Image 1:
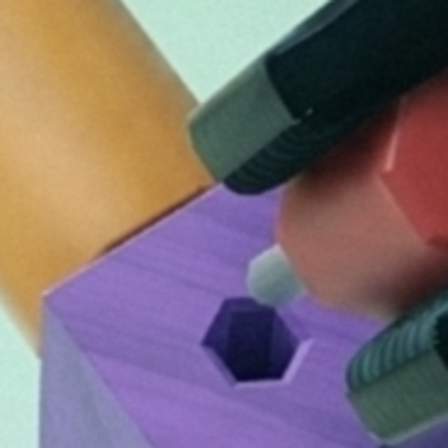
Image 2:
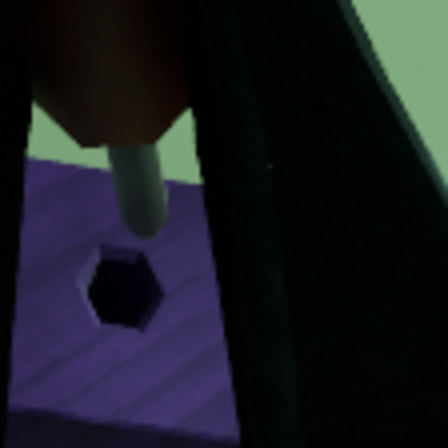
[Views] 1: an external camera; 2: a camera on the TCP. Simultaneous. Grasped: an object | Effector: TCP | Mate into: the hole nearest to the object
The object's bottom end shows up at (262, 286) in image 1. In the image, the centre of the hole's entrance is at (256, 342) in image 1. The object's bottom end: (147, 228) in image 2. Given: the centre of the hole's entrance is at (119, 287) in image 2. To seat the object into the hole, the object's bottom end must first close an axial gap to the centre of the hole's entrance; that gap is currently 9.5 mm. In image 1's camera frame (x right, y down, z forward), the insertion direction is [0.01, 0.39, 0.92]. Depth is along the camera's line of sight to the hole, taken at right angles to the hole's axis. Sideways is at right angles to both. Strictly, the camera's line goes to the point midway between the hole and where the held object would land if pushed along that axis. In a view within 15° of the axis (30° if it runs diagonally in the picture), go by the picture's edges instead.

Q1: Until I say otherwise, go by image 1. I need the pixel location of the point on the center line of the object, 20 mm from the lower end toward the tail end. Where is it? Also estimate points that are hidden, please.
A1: (349, 235)
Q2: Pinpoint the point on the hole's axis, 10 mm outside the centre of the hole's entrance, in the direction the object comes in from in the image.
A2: (262, 286)
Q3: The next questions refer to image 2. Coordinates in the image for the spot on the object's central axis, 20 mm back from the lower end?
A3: (123, 99)
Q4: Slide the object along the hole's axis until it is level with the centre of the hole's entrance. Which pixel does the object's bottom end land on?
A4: (121, 288)
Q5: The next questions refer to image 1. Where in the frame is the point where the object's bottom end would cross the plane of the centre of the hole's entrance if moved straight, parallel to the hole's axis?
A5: (256, 339)
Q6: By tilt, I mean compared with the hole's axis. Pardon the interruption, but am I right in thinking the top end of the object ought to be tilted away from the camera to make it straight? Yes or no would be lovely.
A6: Yes
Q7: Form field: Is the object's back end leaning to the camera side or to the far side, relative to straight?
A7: The back end leans 12.1° to the camera side.
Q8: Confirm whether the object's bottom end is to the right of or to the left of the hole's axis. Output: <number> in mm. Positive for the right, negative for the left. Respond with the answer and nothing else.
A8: 0.0
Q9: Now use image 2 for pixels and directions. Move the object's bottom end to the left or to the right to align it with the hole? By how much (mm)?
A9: 0.2 mm left
